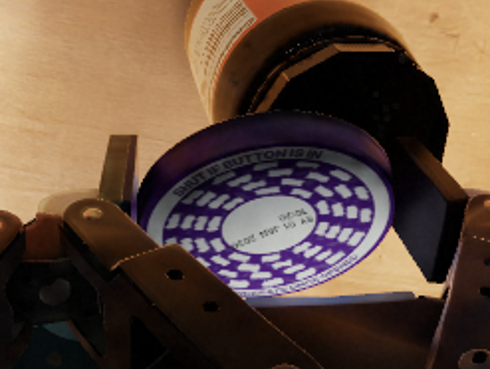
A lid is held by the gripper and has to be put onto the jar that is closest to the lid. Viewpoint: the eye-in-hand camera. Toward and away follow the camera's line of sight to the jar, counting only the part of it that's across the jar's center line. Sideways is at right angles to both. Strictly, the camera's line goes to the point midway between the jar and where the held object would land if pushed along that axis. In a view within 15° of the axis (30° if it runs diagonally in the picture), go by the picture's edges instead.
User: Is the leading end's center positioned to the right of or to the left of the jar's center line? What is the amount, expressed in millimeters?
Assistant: 28 mm left
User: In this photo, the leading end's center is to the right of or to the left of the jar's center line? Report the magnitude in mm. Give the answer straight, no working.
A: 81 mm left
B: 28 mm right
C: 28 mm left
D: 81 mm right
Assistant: C
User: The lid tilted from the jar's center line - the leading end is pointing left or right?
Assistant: Right
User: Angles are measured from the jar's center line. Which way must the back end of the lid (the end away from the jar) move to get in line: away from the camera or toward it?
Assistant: Toward it
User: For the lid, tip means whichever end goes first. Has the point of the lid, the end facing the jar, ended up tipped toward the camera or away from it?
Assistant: Toward the camera
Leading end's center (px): (265, 204)
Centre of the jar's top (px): (353, 152)
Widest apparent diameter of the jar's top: 213 px
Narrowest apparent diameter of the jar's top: 175 px
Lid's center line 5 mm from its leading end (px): (268, 219)
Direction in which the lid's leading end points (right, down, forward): [0.02, -0.63, 0.78]
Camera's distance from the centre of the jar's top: 18.4 cm
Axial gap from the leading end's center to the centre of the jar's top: 13 mm
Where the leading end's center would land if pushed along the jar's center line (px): (256, 181)
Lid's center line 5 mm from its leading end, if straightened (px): (269, 214)
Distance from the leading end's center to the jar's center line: 29 mm
